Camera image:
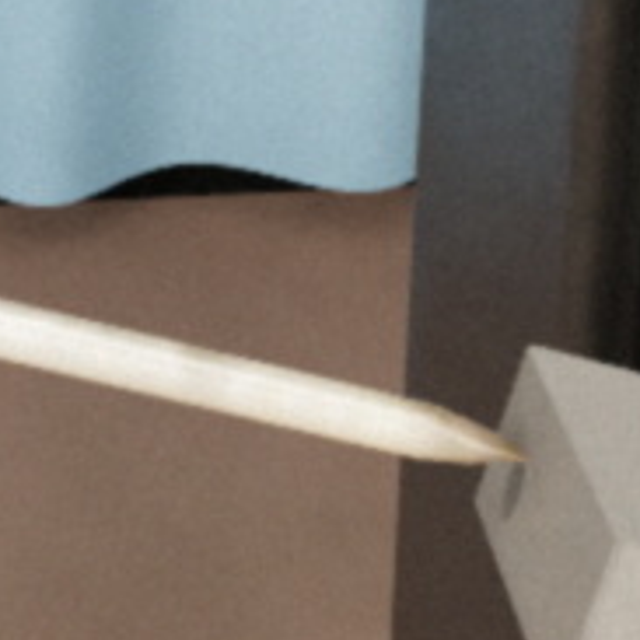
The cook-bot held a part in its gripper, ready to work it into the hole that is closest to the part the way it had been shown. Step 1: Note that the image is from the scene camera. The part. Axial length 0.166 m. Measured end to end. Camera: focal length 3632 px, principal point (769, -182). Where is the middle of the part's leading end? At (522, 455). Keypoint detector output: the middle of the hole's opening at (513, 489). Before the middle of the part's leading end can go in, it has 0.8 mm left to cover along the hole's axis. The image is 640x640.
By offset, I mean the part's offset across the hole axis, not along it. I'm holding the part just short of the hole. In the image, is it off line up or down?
up
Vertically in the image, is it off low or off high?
High
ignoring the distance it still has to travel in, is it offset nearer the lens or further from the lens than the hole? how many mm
nearer the lens, 3.5 mm
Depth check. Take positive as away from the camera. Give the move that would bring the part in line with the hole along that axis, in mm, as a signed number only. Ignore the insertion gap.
+3.5
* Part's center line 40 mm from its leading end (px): (75, 346)
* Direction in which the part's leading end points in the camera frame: [0.93, 0.27, 0.26]
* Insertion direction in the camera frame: [0.92, 0.28, 0.27]
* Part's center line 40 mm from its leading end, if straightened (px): (77, 342)
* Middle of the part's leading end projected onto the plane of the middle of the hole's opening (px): (531, 457)
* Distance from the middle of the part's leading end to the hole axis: 4.7 mm
